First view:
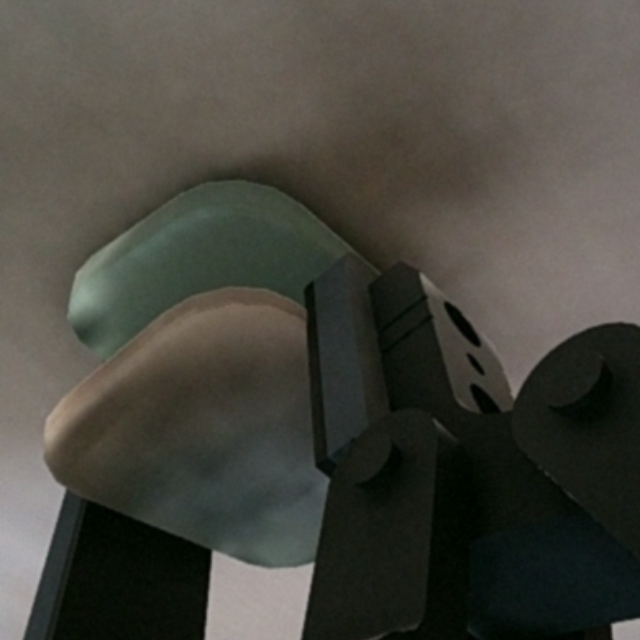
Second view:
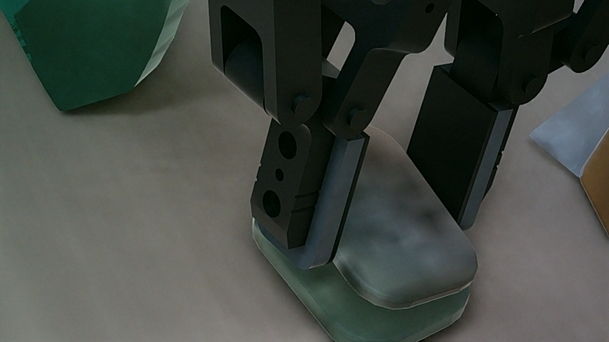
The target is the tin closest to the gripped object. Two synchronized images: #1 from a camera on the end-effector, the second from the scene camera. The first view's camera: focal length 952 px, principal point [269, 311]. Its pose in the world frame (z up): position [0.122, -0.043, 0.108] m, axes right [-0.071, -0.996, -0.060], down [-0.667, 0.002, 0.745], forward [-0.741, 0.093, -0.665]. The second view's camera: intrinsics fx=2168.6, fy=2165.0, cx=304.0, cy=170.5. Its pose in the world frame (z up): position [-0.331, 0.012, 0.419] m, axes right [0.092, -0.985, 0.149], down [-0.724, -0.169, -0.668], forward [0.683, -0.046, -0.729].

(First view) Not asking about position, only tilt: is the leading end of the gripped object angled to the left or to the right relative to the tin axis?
left

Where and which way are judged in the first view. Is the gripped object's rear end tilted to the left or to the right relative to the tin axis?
right

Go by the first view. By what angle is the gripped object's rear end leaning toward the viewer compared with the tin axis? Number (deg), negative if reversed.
5.8

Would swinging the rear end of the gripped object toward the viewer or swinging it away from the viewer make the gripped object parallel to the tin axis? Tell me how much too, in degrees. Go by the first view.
away, 5.8 degrees

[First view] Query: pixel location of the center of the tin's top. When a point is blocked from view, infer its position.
[268, 357]

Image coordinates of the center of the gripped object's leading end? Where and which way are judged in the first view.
[262, 435]

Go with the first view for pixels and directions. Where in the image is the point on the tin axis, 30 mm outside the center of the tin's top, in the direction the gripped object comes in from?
[253, 549]

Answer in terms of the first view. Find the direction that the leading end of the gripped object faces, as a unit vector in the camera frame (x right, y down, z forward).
[-0.19, -0.67, 0.72]

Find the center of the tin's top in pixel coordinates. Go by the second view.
[363, 250]

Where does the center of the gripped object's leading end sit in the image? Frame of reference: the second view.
[372, 217]

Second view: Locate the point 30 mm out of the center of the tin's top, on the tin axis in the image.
[384, 167]

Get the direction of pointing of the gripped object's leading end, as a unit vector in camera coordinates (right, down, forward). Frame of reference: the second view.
[-0.40, 0.65, 0.64]

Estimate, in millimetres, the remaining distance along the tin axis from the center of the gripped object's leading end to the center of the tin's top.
13.0 mm

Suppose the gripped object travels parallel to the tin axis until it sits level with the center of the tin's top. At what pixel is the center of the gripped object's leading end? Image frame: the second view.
[362, 252]

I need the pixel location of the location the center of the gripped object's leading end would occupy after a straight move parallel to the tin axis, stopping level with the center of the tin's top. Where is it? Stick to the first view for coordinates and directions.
[268, 360]
